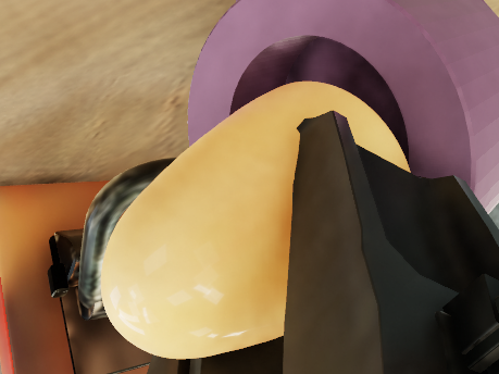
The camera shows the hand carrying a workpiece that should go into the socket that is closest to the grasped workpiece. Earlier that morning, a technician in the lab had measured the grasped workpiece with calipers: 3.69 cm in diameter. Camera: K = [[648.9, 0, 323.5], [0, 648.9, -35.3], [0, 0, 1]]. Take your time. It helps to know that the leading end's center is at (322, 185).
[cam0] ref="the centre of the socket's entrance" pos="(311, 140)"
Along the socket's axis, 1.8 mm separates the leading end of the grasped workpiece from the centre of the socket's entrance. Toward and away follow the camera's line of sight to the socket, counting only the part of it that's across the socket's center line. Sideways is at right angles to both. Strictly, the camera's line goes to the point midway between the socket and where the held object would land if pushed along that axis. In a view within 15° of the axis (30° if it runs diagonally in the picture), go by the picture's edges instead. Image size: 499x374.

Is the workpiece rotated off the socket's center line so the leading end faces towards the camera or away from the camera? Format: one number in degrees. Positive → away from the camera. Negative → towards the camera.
-2

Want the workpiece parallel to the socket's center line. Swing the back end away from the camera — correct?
no

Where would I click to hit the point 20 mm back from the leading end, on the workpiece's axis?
(252, 226)

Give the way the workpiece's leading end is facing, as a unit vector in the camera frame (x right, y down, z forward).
[0.52, -0.02, 0.85]

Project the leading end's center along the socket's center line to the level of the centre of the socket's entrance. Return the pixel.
(328, 182)
